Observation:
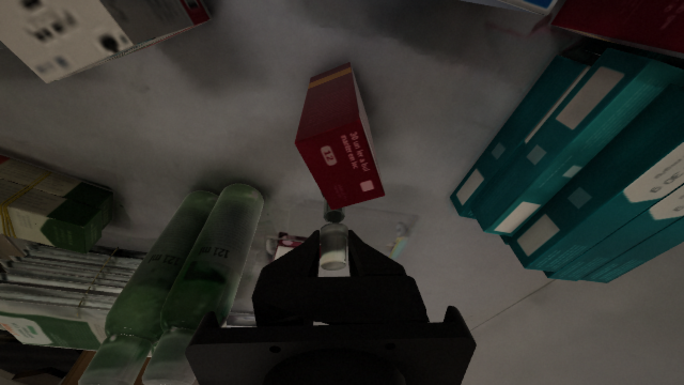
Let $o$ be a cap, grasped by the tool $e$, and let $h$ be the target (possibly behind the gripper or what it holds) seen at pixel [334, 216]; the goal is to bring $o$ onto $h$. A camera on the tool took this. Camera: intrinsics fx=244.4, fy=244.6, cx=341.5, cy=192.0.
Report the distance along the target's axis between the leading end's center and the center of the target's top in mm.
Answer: 10.3 mm
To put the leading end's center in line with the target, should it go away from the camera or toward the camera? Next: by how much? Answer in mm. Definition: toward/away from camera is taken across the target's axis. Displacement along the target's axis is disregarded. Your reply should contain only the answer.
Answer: 2.8 mm toward
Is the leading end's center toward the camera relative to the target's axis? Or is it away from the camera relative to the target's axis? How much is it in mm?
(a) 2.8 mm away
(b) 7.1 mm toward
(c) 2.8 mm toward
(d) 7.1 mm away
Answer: a
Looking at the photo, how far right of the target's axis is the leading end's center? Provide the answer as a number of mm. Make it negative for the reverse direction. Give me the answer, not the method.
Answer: 0.0
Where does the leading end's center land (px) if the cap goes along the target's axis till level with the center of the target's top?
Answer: [334, 219]
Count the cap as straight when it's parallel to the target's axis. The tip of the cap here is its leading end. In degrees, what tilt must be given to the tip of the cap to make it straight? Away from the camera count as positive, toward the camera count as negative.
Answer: +11°
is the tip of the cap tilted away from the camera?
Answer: no
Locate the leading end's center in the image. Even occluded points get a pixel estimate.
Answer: [334, 229]
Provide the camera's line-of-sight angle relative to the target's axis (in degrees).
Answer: 47
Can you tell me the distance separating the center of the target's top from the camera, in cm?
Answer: 19.6 cm
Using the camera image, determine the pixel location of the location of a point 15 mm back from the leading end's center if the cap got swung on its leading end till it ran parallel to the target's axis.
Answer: [334, 245]
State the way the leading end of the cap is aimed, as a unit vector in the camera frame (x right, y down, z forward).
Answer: [-0.01, -0.79, 0.61]
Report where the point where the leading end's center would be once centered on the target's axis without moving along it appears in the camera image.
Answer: [334, 226]
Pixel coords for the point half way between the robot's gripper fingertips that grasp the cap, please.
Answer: [333, 236]
